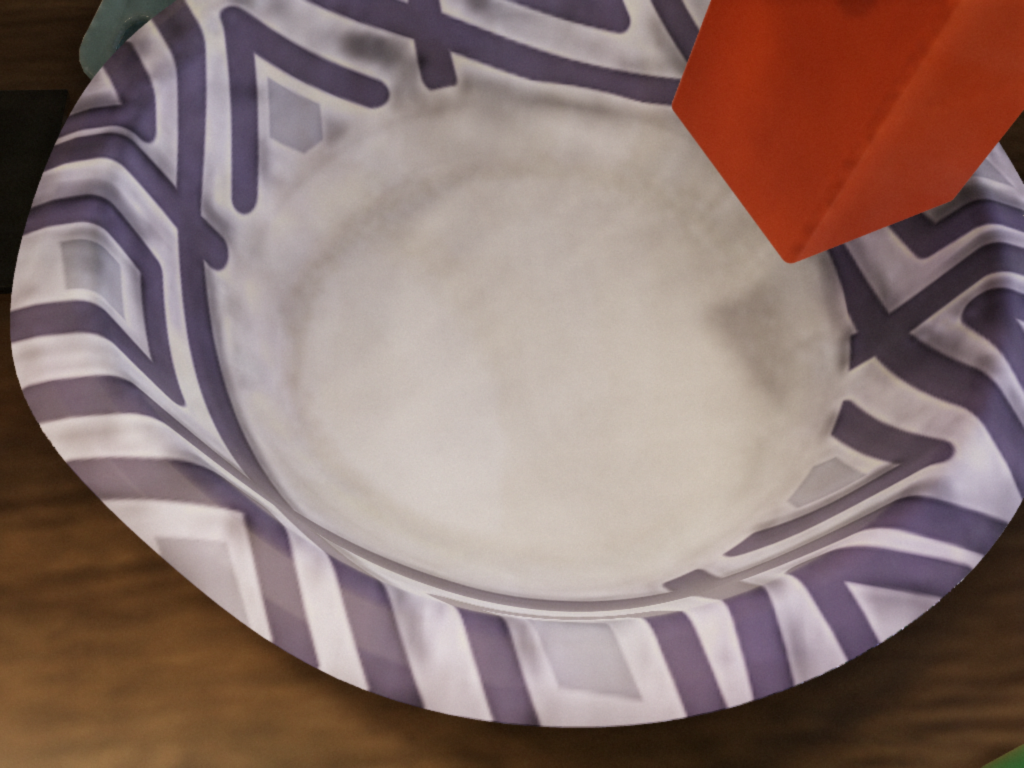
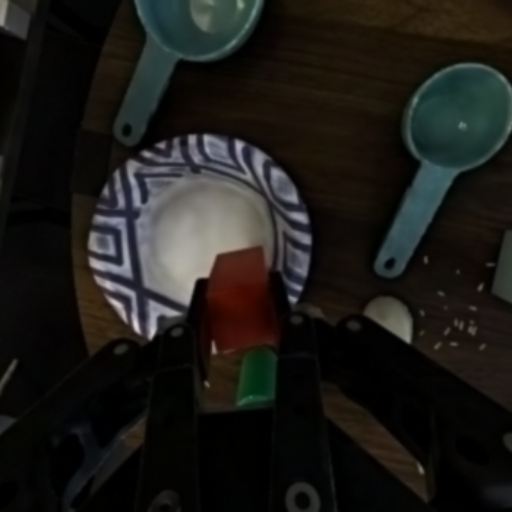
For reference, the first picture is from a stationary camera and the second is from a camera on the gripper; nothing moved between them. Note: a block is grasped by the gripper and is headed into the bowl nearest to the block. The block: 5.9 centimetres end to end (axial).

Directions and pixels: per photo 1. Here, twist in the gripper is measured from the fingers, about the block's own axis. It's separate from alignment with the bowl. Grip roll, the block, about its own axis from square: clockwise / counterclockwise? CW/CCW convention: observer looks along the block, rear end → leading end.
counterclockwise
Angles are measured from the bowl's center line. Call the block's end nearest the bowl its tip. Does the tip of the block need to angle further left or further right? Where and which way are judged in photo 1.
Further right
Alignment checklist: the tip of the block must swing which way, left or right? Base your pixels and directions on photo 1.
right
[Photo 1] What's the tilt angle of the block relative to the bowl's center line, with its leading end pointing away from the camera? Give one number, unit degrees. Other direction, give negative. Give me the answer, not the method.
2.4
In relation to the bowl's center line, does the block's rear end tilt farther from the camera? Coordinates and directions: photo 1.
no
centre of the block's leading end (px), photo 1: (809, 155)
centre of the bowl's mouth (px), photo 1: (555, 200)
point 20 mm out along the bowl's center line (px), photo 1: (569, 96)
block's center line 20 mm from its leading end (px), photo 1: (871, 46)
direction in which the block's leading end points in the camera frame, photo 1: [-0.14, 0.48, 0.87]
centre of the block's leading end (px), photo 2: (244, 271)
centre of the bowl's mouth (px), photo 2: (197, 249)
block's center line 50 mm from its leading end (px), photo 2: (242, 308)
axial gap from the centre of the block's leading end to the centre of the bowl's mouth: 13 mm
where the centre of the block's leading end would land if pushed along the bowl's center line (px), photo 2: (245, 266)
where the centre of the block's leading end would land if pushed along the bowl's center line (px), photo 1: (784, 217)
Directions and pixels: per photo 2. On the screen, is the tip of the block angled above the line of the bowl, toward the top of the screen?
Yes
